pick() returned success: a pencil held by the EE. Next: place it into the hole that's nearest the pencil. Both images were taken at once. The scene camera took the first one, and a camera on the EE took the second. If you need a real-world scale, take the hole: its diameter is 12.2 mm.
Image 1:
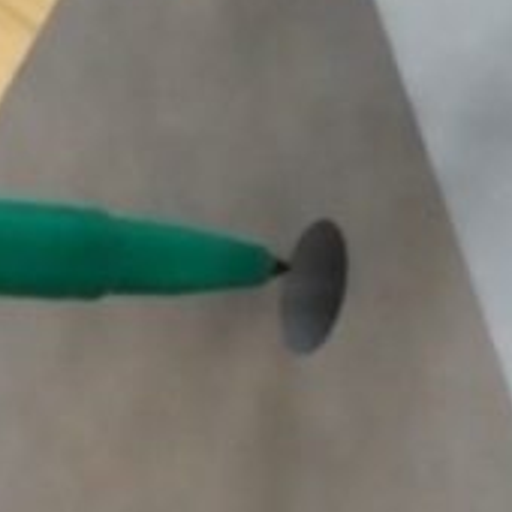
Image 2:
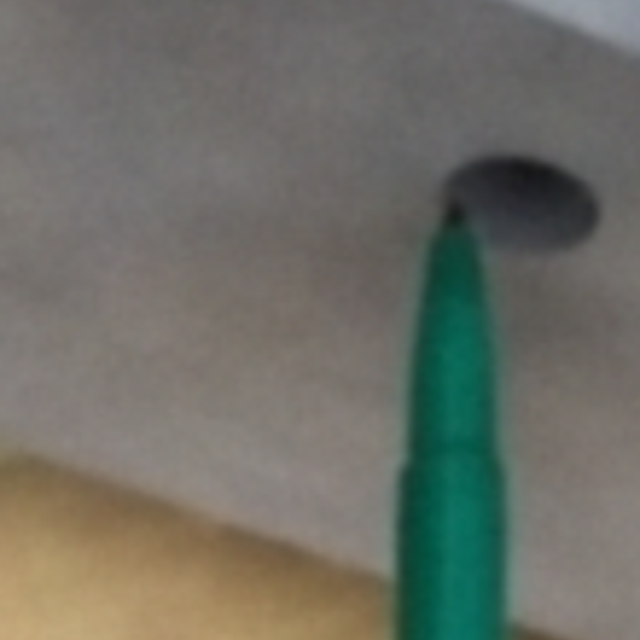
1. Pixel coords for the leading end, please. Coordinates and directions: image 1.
(290, 268)
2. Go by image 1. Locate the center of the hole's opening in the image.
(313, 288)
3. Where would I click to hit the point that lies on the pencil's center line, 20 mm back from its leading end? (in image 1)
(108, 255)
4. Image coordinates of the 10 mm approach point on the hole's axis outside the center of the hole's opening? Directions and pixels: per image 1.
(213, 267)
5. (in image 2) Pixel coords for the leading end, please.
(454, 200)
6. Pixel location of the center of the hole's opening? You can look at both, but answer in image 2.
(519, 207)
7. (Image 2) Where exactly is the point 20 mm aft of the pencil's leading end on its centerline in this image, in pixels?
(452, 454)
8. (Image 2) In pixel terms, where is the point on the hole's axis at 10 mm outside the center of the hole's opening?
(490, 329)
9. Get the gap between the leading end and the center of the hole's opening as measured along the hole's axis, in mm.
0.2
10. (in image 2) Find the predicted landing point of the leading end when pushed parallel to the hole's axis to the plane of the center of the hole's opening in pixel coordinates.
(454, 198)
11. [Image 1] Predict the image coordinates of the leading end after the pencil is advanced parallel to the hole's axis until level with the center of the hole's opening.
(292, 268)
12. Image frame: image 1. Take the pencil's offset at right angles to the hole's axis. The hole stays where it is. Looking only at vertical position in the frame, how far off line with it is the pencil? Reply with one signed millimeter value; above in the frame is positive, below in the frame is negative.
+1.3 mm
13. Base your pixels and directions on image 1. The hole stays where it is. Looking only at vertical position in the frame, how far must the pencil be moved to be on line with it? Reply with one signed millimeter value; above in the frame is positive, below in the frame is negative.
-1.3 mm
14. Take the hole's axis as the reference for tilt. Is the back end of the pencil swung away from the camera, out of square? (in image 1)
No
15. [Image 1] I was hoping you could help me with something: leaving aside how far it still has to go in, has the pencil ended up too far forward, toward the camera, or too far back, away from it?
back
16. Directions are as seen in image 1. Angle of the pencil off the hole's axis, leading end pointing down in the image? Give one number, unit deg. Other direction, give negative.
-6
